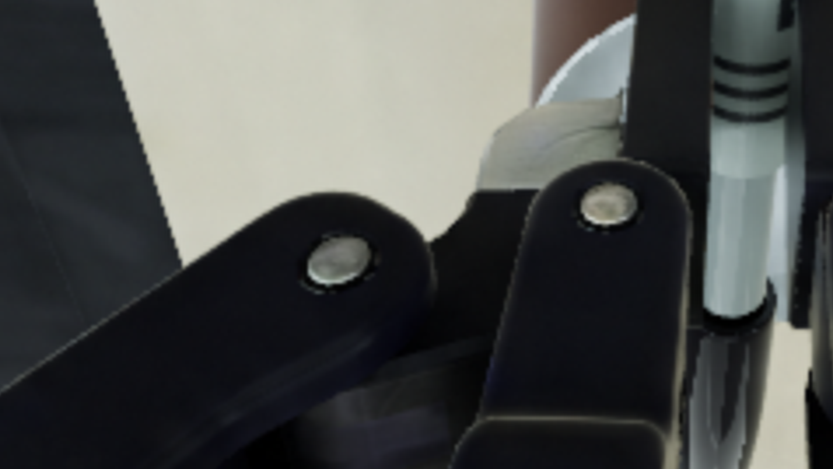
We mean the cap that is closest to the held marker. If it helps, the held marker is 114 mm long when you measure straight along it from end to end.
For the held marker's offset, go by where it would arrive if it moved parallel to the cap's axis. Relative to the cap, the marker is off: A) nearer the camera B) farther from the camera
A

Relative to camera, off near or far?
Near
